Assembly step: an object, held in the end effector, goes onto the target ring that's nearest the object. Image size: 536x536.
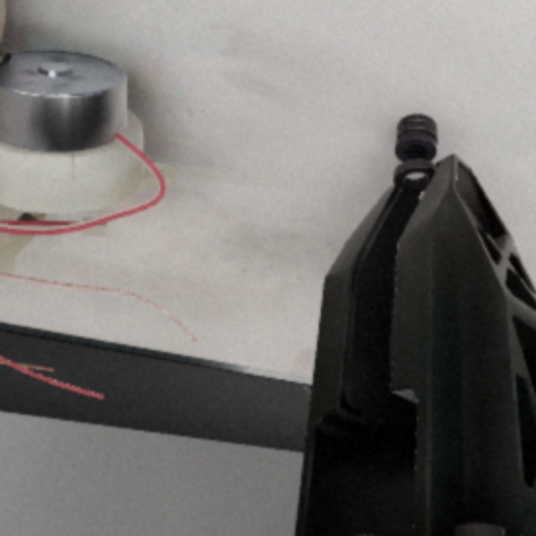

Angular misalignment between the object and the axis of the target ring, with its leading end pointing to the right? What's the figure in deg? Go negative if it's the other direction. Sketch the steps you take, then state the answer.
Leading end at [415, 172]
10 mm back along its center line: [419, 212]
If it were straight, that would be at [414, 210]
The difference has a component of 5.3 px to the right
At about 5.01 px/mm, that's 5.3 / 5.01 = 1.1 mm
Its back end leans asin(1.1 / 10) = 6° that way, so its leading end points to the left
Answer: -6
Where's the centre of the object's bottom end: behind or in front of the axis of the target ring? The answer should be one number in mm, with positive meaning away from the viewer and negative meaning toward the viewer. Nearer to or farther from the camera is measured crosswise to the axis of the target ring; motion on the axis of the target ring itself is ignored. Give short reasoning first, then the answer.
Leading end at [415, 172], target ring at [415, 152]
Gap along the axis ≈ 9.5 mm
Pushed straight on, it lands at [415, 138]
Its miss has a component of 13.8 px toward the viewer
Scale that way ≈ 3.05 px/mm
Offset = 13.8 / 3.05 = 4.5 mm
Answer: -4.5
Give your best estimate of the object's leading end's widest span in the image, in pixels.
45
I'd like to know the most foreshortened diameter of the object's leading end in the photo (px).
27
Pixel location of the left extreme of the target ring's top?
[394, 152]
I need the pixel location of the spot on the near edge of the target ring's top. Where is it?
[415, 137]
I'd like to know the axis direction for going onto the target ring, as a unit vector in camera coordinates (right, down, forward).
[0.03, -0.79, 0.61]
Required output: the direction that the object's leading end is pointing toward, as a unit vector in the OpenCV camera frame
[-0.08, -0.83, 0.55]
